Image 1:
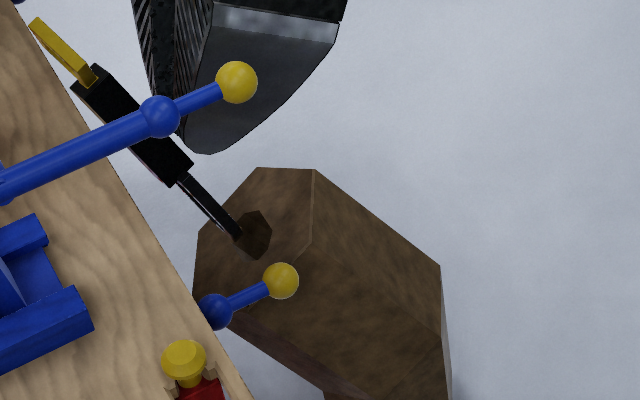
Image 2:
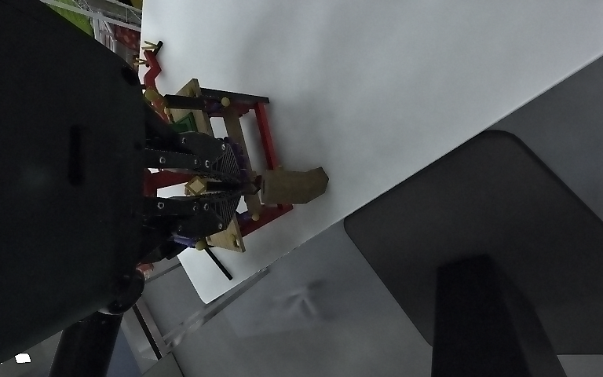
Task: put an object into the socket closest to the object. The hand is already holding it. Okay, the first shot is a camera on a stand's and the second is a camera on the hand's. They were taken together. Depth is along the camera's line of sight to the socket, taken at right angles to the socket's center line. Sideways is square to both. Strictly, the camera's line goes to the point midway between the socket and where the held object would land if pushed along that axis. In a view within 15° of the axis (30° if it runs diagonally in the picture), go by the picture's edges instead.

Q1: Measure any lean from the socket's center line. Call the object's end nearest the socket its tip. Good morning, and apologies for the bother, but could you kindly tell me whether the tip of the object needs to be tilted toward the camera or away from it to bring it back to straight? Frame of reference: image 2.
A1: Toward
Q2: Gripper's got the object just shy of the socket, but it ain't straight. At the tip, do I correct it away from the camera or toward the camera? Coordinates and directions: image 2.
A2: Toward
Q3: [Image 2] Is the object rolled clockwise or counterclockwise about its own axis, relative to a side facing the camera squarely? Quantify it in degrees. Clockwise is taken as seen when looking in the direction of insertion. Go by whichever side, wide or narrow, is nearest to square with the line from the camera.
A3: Hard to tell from this view: probably between 5° counterclockwise and 41° counterclockwise. I'd look again from closer, or from another side.
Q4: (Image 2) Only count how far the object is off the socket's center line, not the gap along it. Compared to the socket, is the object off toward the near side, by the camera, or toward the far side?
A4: Toward the far side, 1.7 mm.
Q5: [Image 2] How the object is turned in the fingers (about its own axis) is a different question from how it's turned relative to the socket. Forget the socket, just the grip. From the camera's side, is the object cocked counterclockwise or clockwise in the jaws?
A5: counterclockwise
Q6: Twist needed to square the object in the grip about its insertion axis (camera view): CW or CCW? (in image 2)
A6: CW
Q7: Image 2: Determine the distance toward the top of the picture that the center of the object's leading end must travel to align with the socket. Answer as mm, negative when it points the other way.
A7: 1.7
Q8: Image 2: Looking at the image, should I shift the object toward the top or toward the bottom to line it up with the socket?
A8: Shift it toward the top of the image.
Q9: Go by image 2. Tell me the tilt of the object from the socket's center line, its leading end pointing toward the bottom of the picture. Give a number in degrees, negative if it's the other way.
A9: 1
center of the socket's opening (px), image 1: (251, 236)
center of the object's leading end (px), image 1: (239, 238)
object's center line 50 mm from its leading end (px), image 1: (106, 99)
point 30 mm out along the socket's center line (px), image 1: (160, 171)
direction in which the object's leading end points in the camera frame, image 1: [0.55, 0.62, 0.57]
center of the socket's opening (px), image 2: (263, 187)
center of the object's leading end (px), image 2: (260, 188)
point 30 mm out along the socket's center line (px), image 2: (236, 186)
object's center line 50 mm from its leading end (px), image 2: (213, 186)
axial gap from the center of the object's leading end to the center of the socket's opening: 3.2 mm
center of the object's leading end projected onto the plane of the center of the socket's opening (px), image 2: (263, 188)
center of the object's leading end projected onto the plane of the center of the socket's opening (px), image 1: (248, 244)
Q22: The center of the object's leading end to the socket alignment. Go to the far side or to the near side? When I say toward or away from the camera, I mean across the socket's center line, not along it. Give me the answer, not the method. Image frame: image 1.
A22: far side
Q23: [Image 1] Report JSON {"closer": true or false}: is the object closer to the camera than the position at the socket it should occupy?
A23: {"closer": true}
